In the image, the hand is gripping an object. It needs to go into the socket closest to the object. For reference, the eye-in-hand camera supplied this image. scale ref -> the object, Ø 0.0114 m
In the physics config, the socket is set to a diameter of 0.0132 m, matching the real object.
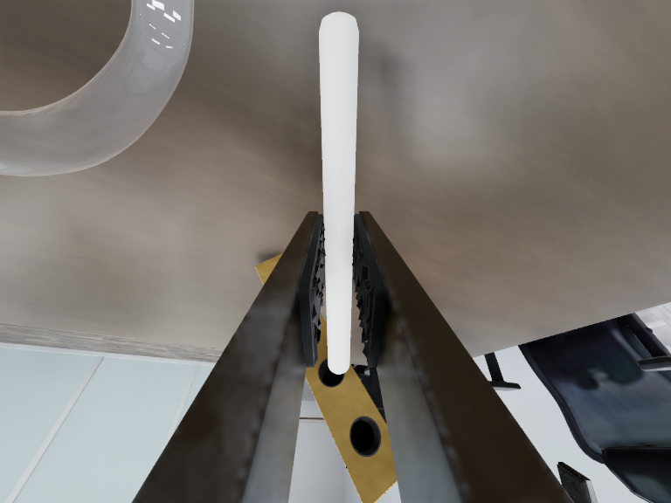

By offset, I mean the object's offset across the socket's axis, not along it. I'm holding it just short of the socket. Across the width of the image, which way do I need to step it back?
To the left.

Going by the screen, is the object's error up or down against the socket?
The error is up on the screen.

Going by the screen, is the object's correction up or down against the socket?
The correction is down on the screen.

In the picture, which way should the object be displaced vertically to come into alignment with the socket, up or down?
Down

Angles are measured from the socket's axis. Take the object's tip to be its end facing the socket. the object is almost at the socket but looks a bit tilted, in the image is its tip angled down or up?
its tip is angled down.

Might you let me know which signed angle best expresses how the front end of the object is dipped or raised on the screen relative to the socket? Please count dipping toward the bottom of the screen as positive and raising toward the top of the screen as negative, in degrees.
+25°
